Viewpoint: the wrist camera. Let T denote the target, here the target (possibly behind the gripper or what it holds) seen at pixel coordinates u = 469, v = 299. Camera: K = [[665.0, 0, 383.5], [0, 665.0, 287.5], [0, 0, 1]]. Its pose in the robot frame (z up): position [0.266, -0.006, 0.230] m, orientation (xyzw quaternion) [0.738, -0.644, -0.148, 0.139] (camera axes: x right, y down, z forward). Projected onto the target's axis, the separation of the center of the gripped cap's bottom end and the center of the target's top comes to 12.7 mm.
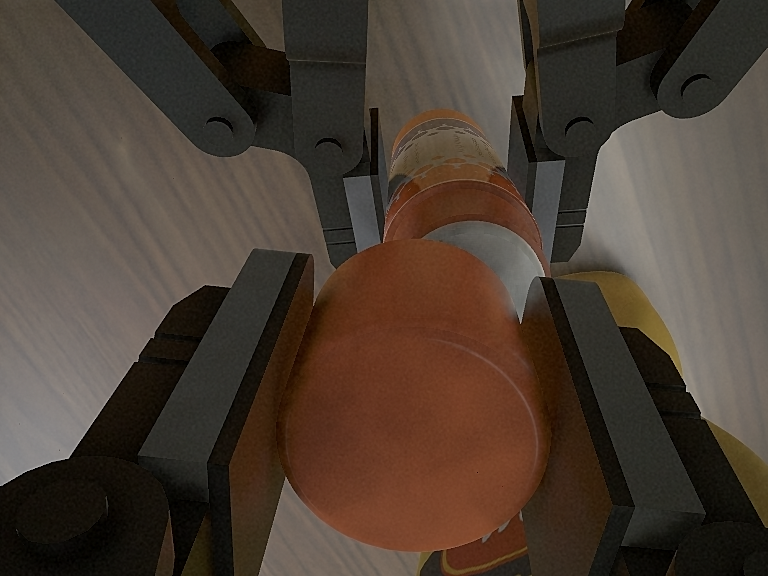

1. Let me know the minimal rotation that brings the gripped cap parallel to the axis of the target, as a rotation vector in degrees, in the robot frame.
[1, -1, 0]
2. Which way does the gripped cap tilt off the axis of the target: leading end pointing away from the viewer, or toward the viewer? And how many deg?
away, 1 degree
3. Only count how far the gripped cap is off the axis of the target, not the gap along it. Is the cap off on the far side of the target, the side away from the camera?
No
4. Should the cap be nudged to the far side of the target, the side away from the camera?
Yes
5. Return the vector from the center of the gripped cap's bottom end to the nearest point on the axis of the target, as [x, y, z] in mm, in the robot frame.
[1.0, -8.3, 0.0]
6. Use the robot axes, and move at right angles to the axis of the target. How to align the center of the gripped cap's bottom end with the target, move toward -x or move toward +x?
+x
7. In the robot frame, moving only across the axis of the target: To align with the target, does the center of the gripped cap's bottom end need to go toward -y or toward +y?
-y
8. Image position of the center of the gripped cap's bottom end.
x=413, y=337
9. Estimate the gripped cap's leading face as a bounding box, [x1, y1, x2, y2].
[310, 238, 519, 426]
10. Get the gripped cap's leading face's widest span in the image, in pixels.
209 px
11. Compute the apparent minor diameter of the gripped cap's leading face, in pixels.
187 px
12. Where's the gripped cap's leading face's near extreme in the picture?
x=401, y=238
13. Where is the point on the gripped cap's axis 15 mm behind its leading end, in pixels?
x=412, y=398
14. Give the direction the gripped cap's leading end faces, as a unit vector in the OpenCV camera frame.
[0.05, -0.38, 0.93]
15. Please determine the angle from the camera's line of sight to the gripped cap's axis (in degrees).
26 degrees
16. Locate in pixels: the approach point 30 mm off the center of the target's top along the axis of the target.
x=492, y=414
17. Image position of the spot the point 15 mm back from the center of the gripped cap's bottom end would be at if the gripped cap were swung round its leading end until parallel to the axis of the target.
x=413, y=400
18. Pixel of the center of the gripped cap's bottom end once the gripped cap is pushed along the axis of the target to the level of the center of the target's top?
x=413, y=298
